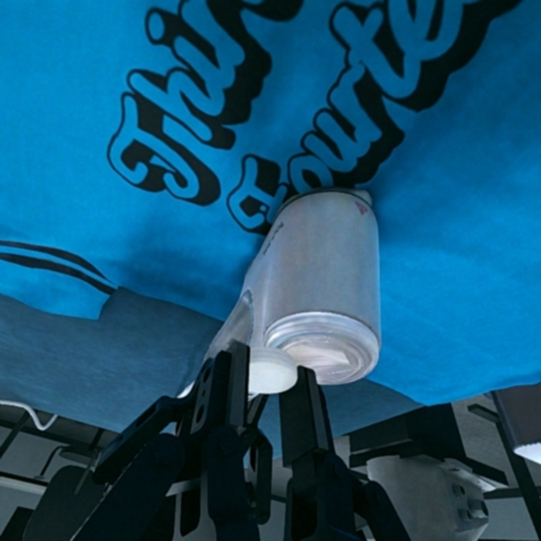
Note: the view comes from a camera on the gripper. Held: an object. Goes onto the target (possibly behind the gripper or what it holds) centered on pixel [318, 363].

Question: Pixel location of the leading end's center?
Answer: (265,362)

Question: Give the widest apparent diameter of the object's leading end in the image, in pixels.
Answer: 57

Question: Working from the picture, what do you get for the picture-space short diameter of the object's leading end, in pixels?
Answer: 30

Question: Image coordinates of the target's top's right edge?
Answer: (361,369)

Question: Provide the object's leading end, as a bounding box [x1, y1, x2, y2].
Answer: [236, 346, 293, 376]

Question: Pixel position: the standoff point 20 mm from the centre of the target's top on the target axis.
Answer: (317,405)

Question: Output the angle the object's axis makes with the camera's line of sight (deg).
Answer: 59.8

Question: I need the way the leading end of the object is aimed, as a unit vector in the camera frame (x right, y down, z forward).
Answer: [0.03, -0.67, 0.74]

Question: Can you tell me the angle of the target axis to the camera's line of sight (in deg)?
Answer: 61.3

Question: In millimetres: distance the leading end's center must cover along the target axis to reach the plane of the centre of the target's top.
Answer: 3.7 mm

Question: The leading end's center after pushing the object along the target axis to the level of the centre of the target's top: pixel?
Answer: (266,355)

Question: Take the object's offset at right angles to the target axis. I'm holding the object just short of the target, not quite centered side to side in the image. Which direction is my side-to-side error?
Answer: Leftward.

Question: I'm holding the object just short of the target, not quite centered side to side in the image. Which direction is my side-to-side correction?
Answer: Rightward.

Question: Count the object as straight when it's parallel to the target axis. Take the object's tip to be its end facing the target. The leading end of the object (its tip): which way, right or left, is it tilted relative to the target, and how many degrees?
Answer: Left, 6.0°

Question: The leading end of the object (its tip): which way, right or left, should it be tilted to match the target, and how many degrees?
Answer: Right, 6.0°
